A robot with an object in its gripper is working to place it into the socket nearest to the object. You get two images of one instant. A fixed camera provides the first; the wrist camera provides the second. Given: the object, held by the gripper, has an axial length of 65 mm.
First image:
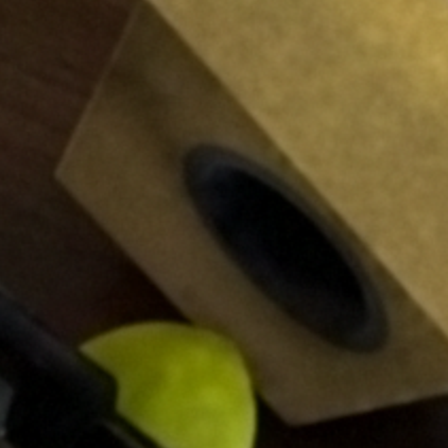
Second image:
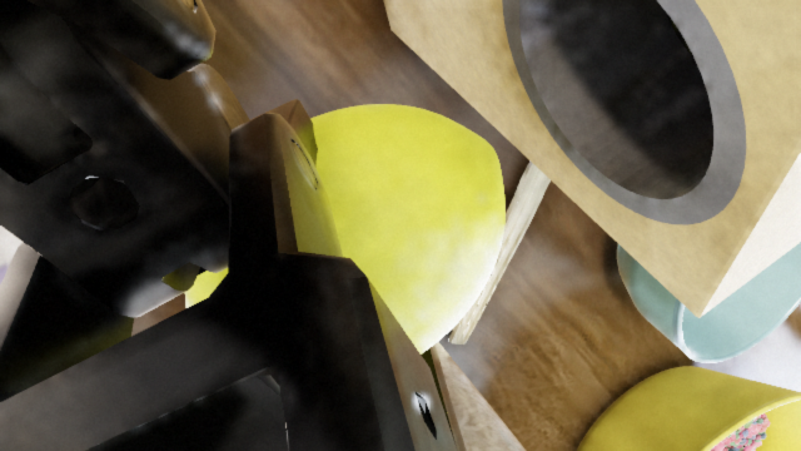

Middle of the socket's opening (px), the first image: (282, 253)
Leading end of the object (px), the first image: (231, 343)
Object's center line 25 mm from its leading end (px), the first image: (151, 425)
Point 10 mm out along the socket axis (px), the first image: (251, 284)
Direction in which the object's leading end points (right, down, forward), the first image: [0.66, -0.71, 0.26]
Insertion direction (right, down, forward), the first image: [0.66, -0.69, 0.28]
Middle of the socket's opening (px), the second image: (601, 84)
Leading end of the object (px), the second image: (493, 150)
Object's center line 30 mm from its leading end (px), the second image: (359, 237)
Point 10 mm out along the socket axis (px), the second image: (557, 112)
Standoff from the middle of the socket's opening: 21 mm
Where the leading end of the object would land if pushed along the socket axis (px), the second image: (579, 94)
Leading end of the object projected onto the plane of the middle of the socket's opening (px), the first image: (296, 280)
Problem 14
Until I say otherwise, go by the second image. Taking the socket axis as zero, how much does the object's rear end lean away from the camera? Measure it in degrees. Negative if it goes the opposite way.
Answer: 1
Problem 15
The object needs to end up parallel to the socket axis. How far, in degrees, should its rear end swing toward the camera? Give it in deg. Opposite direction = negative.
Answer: 1
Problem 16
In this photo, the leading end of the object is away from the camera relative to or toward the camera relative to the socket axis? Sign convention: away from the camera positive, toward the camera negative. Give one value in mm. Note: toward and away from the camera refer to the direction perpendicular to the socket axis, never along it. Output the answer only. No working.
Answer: 8
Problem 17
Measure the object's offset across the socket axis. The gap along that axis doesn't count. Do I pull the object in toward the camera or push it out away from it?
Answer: Pull it in toward the camera, 8 mm.
